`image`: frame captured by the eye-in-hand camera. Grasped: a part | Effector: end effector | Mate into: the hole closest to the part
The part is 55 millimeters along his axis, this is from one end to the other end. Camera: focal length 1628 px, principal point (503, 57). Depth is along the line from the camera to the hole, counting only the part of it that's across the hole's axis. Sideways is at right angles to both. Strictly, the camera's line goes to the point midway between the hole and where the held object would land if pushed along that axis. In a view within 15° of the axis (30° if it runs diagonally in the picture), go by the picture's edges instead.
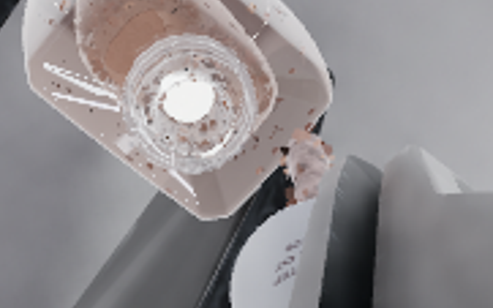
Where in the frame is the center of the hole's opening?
(193, 116)

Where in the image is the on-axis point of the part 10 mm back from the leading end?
(312, 193)

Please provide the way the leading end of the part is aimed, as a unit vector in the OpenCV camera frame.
[-0.19, -0.36, 0.92]

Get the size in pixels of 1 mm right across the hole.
11.3

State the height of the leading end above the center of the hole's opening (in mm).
7.2

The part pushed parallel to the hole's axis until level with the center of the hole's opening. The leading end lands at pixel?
(290, 120)

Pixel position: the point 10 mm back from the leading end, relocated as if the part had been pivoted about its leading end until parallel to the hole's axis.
(323, 179)

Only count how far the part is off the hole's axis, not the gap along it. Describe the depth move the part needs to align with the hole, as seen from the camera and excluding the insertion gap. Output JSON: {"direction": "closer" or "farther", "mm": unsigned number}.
{"direction": "closer", "mm": 4.2}

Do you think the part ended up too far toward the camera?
No

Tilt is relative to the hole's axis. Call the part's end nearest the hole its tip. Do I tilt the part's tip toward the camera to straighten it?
No.

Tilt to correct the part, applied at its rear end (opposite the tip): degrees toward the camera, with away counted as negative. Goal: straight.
4°

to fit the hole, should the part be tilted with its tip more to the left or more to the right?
left

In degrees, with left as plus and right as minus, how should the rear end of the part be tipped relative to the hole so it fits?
-7°
